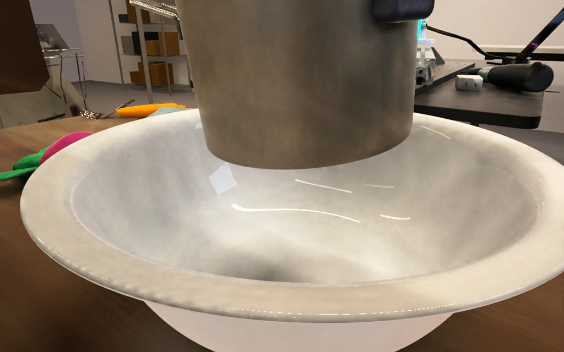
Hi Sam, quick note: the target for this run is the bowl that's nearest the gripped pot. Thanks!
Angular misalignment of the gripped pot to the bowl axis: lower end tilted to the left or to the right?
right

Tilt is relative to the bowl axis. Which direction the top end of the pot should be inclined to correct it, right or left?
It should be inclined to the right.

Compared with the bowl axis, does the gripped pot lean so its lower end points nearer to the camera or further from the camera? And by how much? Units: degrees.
further, 2.6°

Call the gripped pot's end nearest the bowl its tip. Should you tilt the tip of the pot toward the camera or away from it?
toward
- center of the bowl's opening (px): (297, 144)
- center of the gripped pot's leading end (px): (306, 130)
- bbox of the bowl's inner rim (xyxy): [52, 105, 559, 284]
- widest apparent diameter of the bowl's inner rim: 507 px
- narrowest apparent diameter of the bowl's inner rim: 180 px
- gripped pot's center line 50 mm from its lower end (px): (296, 9)
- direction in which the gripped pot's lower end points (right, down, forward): [0.11, 0.90, 0.41]
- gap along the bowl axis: 6.4 mm
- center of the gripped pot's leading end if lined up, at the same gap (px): (298, 131)
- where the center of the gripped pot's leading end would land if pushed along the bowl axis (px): (306, 144)
